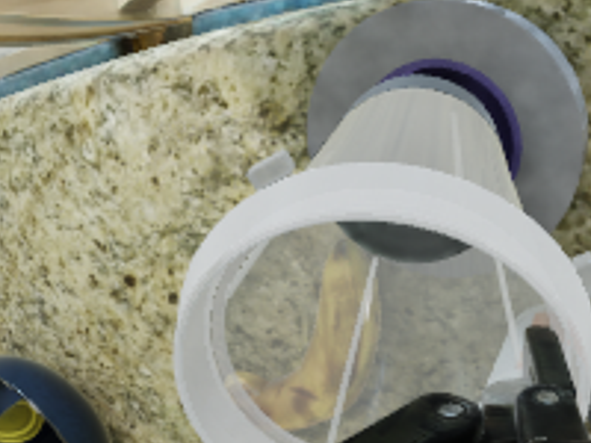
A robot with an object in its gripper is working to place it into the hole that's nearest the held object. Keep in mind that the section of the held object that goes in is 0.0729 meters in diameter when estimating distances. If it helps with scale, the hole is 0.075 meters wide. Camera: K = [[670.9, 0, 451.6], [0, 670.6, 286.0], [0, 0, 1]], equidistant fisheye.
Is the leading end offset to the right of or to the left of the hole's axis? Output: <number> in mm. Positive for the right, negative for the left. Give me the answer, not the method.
2.2
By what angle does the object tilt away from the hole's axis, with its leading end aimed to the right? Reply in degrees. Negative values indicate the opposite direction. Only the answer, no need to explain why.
-14
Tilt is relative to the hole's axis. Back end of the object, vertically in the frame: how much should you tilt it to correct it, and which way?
8°, up
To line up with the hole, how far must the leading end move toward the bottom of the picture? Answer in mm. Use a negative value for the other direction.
3.5
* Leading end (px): [418, 153]
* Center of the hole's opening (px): [436, 143]
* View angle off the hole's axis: 20 degrees
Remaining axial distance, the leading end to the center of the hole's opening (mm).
Hard to tell at this size: probably 9 to 42 mm. A closer look would settle it.
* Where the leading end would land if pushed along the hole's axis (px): [441, 137]
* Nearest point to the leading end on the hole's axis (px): [413, 160]
